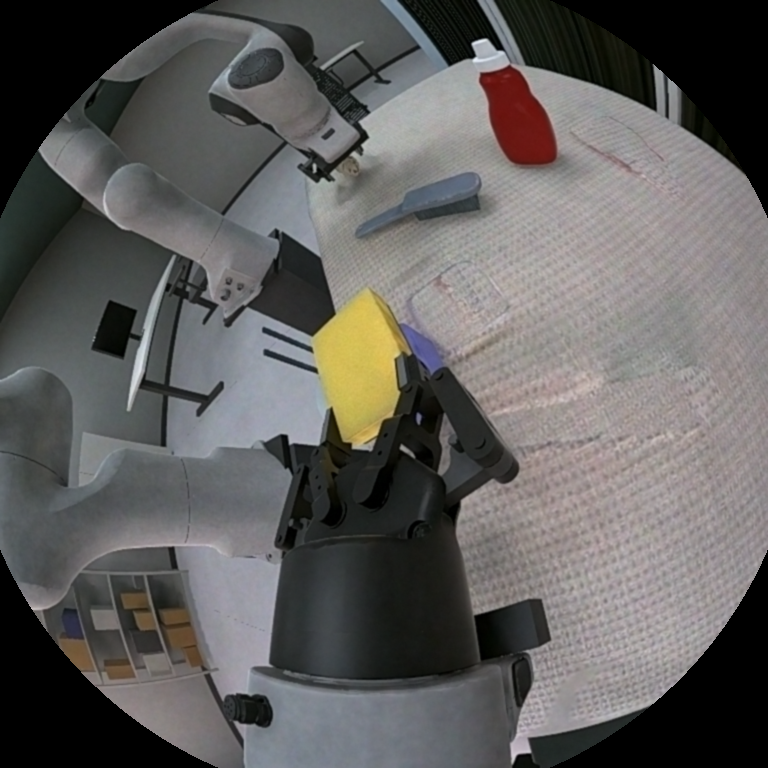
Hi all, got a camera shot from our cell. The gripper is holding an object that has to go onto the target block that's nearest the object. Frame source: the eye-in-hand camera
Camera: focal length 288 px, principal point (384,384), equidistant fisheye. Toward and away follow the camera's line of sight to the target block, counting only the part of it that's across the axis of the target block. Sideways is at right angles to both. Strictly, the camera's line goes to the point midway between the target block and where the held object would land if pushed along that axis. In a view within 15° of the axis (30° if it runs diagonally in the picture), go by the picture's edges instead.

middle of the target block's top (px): (382,373)
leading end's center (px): (377,370)
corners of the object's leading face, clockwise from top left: (334,349), (388,303), (437,400), (364,445)
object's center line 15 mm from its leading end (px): (365,365)
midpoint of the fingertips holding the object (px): (372,391)
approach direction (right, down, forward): [0.56, 0.23, 0.79]
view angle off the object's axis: 41 degrees
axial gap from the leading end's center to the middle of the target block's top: 14.8 mm
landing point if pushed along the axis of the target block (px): (387,375)
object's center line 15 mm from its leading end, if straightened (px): (365,365)
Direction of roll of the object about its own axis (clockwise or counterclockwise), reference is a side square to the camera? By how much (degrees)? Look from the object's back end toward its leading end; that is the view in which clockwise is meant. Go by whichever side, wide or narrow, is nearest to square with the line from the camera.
36 degrees clockwise
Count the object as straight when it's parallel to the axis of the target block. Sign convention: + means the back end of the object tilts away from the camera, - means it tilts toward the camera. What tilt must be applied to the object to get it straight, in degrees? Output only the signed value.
-2
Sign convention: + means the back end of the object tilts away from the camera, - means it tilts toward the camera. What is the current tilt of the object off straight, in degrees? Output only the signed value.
+2
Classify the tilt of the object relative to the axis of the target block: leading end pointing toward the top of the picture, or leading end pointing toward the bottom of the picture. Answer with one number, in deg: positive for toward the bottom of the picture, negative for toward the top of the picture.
0
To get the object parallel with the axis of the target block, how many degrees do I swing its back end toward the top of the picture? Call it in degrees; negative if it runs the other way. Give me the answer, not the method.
0
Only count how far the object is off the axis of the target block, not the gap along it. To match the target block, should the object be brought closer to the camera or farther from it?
Farther
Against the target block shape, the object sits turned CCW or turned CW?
CCW
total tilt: 2 degrees
